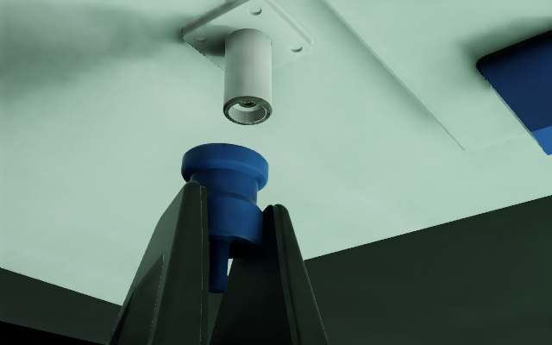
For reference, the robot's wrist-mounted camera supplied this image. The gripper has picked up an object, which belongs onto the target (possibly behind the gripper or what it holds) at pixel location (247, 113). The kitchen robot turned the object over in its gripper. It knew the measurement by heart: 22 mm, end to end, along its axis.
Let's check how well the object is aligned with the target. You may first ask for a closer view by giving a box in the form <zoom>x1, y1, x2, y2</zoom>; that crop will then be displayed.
<zoom>60, 35, 370, 345</zoom>
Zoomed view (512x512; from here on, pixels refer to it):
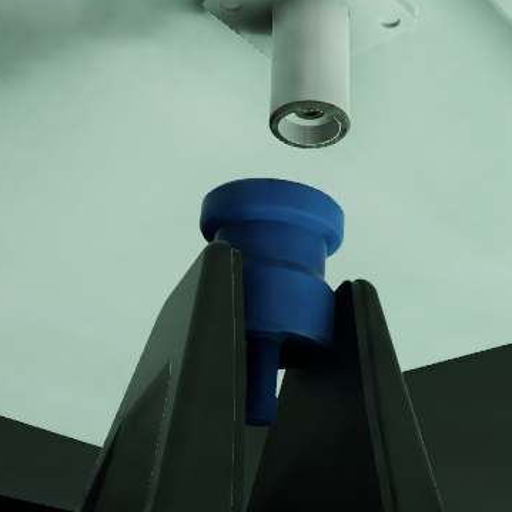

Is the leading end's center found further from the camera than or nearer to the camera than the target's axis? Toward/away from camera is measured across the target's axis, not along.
Further

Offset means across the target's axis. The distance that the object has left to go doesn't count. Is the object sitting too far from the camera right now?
Yes

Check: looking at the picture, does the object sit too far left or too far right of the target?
Too far left

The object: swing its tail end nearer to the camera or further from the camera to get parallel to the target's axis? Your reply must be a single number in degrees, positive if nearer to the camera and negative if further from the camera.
+4

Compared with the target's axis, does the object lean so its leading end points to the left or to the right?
Right

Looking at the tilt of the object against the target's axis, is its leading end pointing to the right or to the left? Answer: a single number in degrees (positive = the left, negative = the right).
-3
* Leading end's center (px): (273, 208)
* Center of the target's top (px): (309, 128)
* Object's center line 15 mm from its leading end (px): (262, 349)
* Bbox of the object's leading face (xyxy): [202, 174, 344, 237]
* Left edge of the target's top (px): (268, 127)
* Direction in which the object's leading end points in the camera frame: [0.04, -0.91, 0.42]
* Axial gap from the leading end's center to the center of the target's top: 8.1 mm
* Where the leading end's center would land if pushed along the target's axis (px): (275, 141)
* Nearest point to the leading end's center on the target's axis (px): (308, 196)
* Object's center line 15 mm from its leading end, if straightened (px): (270, 345)
